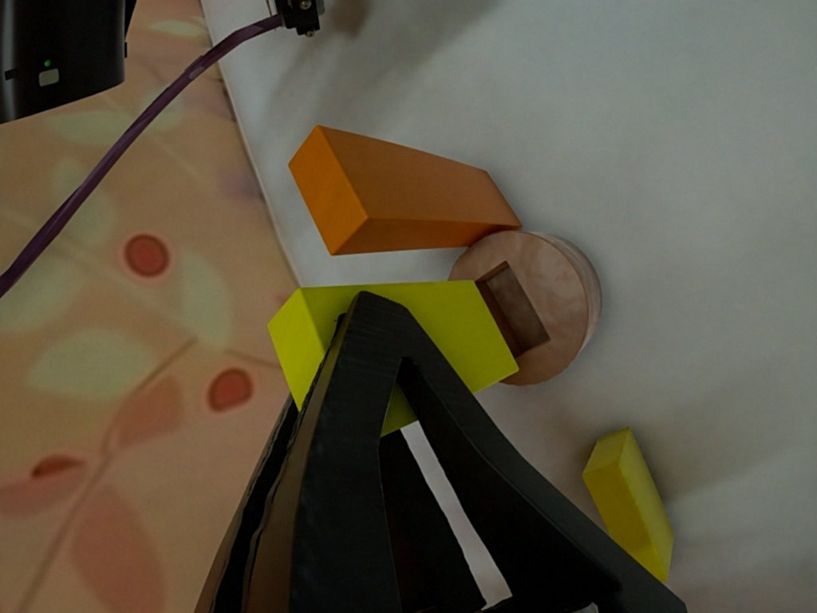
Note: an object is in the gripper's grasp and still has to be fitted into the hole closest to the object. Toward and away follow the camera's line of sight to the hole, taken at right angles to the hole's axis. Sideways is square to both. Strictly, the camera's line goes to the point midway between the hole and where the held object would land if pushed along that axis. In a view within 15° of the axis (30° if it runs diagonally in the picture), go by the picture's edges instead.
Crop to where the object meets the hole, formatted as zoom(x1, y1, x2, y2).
zoom(240, 50, 650, 460)
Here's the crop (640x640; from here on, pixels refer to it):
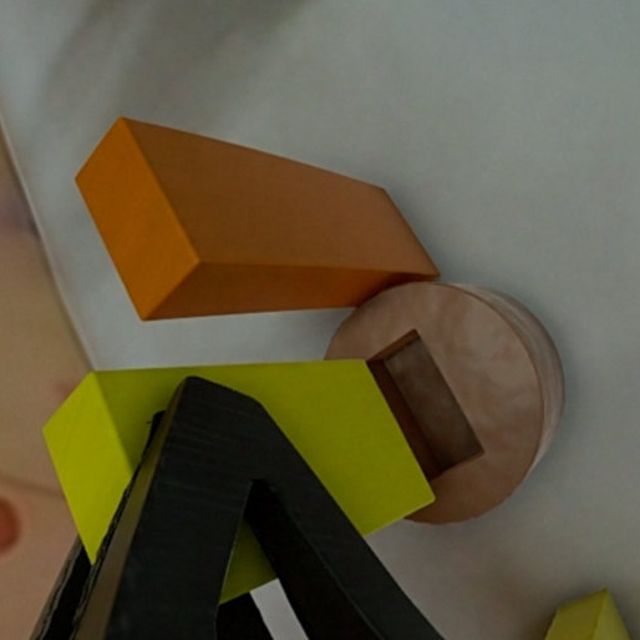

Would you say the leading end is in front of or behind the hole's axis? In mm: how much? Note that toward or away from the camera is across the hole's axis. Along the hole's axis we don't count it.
3.3 mm behind

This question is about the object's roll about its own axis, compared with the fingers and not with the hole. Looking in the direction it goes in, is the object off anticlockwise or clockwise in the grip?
clockwise

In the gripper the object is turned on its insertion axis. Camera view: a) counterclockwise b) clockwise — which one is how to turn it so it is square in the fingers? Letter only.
a

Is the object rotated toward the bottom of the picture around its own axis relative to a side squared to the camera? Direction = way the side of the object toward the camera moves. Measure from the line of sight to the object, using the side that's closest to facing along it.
No

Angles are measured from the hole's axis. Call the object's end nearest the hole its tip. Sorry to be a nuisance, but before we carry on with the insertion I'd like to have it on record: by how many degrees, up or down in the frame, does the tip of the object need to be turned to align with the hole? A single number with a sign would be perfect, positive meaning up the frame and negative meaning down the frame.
+5.4°

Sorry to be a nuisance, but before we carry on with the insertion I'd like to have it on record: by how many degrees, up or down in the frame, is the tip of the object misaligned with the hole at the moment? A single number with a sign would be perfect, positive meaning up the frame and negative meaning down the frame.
-5.4°
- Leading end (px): (371, 445)
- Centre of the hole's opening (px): (421, 407)
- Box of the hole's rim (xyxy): [361, 327, 485, 484]
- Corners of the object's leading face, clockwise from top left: (310, 396), (364, 357), (437, 499), (376, 530)
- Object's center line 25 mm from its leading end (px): (289, 466)
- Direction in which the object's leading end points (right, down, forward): [0.64, -0.07, 0.76]
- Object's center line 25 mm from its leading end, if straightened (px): (296, 480)
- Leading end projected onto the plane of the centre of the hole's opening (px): (414, 424)
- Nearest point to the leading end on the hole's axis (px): (379, 425)
